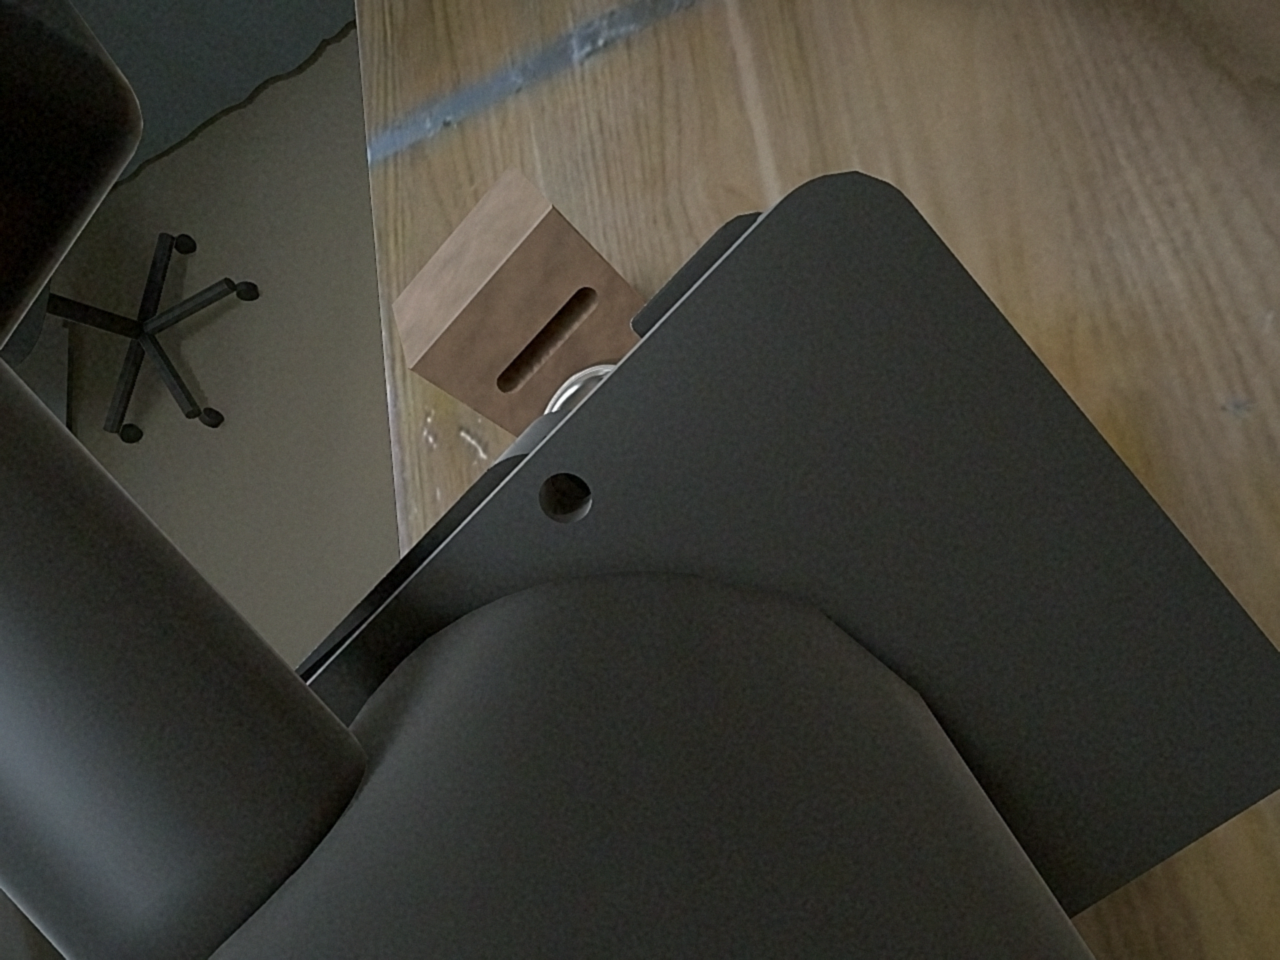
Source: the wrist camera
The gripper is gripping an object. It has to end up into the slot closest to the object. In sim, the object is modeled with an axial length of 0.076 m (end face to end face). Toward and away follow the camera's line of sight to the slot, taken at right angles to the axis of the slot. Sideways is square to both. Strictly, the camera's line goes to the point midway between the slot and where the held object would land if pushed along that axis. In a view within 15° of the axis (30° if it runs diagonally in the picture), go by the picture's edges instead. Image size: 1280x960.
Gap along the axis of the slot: 19.3 mm
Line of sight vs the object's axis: 43°
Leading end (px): [569, 384]

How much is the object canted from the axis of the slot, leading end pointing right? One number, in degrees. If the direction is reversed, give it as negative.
-1

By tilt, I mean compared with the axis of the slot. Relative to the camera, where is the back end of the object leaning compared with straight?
Away from the camera

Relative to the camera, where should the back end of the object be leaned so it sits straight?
Toward the camera

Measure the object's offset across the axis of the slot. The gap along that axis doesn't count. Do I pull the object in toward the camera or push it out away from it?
Pull it in toward the camera, 4.3 mm.
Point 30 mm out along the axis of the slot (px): [577, 390]
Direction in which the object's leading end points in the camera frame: [-0.44, -0.67, 0.60]
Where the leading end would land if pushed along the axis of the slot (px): [550, 354]
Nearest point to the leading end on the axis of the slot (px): [566, 371]
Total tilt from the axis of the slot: 8°
